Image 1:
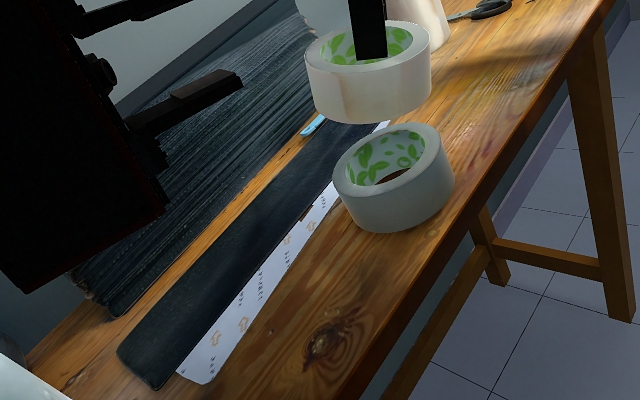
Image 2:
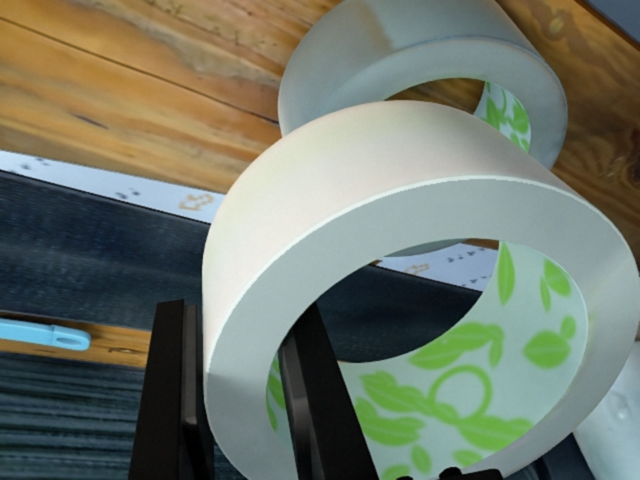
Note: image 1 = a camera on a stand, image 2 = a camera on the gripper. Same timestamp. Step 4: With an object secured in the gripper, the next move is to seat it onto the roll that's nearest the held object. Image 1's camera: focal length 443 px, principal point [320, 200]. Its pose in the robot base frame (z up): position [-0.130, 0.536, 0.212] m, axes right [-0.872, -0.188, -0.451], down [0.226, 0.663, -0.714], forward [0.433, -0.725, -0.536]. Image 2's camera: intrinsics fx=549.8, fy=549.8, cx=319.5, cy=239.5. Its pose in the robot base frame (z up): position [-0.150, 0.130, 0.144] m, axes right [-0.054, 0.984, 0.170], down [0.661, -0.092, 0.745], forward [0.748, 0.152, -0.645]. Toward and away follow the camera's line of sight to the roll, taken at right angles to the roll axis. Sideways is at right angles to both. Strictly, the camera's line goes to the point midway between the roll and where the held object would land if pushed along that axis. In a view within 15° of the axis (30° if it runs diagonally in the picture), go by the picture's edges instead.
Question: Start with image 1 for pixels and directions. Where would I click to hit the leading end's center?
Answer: [371, 93]

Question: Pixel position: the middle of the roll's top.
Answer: [383, 157]

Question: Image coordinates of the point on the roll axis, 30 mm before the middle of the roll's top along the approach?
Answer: [371, 130]

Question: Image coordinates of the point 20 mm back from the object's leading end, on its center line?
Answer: [369, 72]

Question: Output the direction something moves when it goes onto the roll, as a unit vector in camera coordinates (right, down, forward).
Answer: [0.45, 0.71, 0.54]

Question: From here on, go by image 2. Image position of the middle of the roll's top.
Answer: [430, 167]

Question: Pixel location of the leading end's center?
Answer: [378, 269]

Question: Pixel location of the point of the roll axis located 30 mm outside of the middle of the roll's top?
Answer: [456, 225]

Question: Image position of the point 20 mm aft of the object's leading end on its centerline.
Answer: [398, 310]

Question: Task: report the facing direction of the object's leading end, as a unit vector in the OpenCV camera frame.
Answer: [-0.18, -0.52, 0.83]

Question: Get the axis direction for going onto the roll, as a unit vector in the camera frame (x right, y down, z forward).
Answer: [-0.17, -0.74, 0.65]

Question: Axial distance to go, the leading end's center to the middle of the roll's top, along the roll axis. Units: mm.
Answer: 48.6 mm

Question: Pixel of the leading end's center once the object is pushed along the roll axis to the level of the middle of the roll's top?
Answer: [346, 164]

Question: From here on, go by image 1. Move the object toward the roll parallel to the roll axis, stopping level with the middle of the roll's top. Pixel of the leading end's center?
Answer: [391, 135]

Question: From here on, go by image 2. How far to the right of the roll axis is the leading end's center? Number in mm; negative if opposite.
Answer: -28.0

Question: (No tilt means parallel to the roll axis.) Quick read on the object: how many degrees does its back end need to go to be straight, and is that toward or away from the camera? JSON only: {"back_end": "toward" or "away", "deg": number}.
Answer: {"back_end": "away", "deg": 15}

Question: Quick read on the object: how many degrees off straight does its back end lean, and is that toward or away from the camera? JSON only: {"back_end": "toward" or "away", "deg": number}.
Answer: {"back_end": "toward", "deg": 15}

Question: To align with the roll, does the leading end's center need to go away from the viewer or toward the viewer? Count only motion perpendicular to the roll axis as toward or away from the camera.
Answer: Away

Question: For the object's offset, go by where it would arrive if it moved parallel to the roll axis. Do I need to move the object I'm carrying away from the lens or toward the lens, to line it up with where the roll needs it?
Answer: I need to move it away from the lens.

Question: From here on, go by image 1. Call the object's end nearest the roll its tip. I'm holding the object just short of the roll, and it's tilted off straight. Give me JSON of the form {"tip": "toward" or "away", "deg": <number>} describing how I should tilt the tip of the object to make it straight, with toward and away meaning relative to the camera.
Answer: {"tip": "toward", "deg": 5}

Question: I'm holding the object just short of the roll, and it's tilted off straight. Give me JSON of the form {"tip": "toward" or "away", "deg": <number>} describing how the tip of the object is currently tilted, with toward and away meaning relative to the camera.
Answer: {"tip": "away", "deg": 5}
